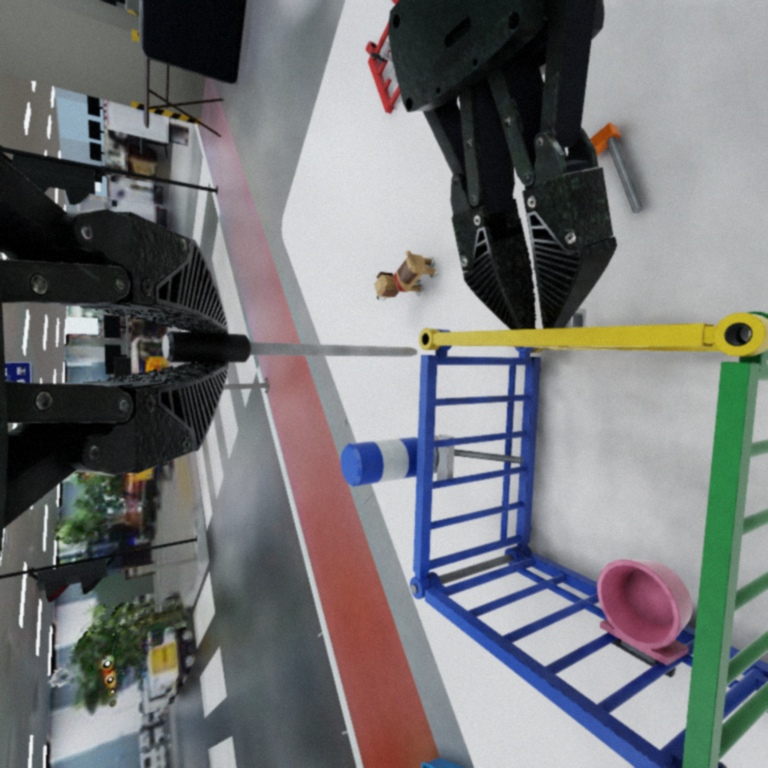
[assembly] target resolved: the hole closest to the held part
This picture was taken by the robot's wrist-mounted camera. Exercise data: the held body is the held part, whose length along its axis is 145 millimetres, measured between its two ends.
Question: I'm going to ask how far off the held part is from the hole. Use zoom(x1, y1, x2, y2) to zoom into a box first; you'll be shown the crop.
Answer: zoom(350, 290, 450, 390)
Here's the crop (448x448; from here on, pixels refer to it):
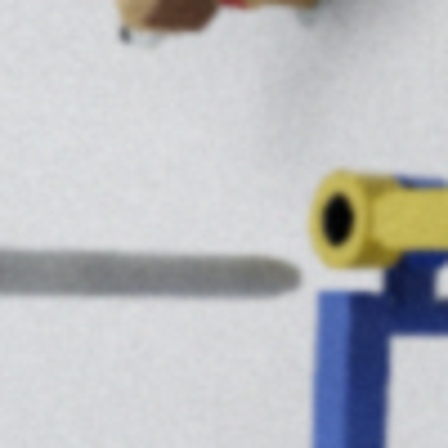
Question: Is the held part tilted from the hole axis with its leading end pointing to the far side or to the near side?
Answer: far side
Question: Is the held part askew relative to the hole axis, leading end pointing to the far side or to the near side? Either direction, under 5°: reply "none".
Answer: far side
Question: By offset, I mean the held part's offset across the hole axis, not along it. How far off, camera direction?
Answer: 2 mm too close to the camera.
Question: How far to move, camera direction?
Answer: 2 mm away from the camera.
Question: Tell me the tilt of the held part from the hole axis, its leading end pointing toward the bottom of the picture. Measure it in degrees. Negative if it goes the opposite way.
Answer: 0
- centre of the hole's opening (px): (337,220)
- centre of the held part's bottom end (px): (293,278)
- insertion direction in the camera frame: [0.85, -0.02, 0.53]
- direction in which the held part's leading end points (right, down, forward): [0.76, -0.03, 0.65]
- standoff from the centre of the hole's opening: 8 mm
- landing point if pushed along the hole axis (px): (341,279)
